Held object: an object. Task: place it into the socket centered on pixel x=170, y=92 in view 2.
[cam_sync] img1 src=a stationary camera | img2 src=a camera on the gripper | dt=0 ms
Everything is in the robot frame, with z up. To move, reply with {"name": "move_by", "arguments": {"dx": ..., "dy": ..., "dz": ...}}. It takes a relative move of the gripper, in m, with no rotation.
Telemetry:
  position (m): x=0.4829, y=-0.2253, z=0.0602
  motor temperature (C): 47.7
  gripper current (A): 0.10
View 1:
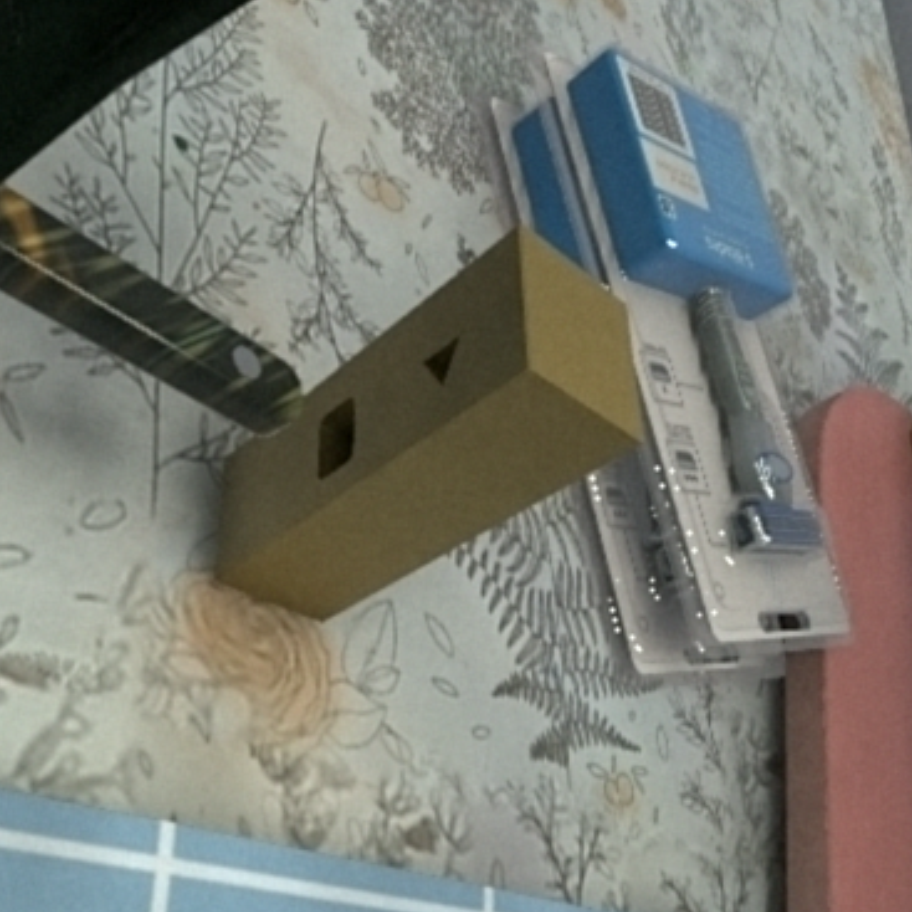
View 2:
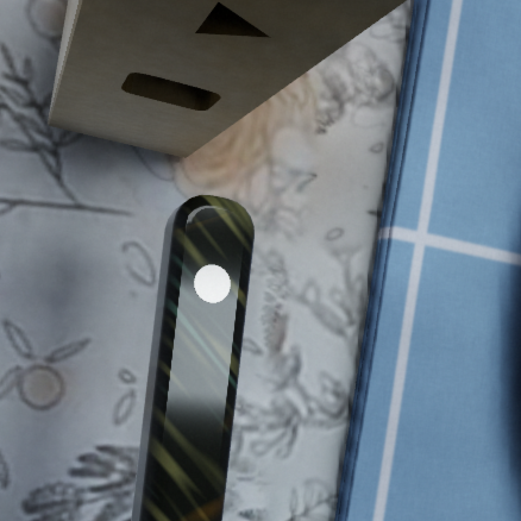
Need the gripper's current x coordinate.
0.4829
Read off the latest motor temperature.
47.7 C
